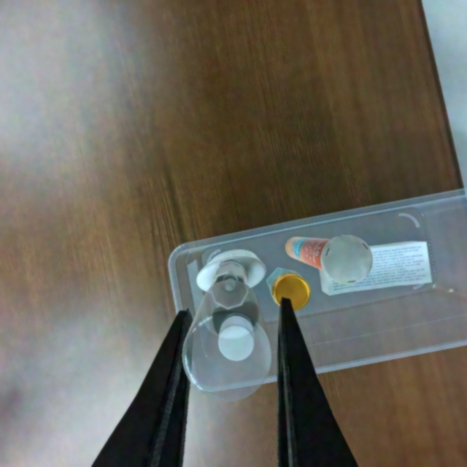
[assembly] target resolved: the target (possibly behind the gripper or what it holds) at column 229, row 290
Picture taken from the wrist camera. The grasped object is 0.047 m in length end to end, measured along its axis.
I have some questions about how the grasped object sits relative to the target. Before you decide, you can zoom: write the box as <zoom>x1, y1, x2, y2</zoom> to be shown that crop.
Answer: <zoom>150, 220, 300, 370</zoom>
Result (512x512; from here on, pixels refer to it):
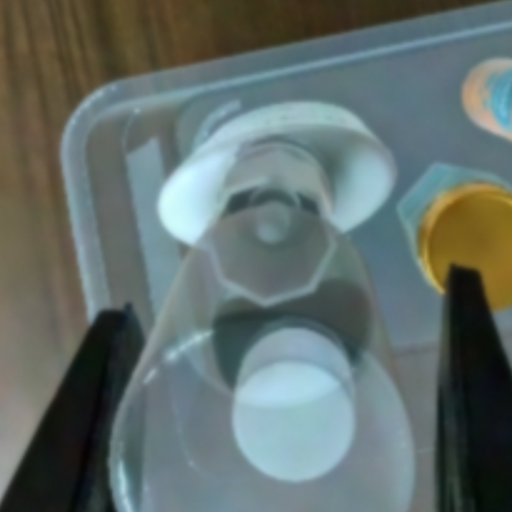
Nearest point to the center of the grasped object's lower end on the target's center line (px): [263, 287]

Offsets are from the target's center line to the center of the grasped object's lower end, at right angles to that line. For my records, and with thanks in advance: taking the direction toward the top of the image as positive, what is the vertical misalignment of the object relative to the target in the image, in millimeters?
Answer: -2.9 mm

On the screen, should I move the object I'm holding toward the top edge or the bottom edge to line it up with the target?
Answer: top
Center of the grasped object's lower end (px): [274, 305]
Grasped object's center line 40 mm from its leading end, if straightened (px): [262, 436]
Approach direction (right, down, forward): [0.02, 0.00, 1.00]
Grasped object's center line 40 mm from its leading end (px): [264, 436]
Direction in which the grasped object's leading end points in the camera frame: [0.01, 0.00, 1.00]

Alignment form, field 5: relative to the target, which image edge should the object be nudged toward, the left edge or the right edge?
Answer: Left edge

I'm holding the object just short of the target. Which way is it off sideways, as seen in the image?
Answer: Right.

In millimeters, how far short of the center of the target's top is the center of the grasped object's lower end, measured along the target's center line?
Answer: Can't tell exactly when looking along the axis: roughly 26 to 43 mm. A side view would help.
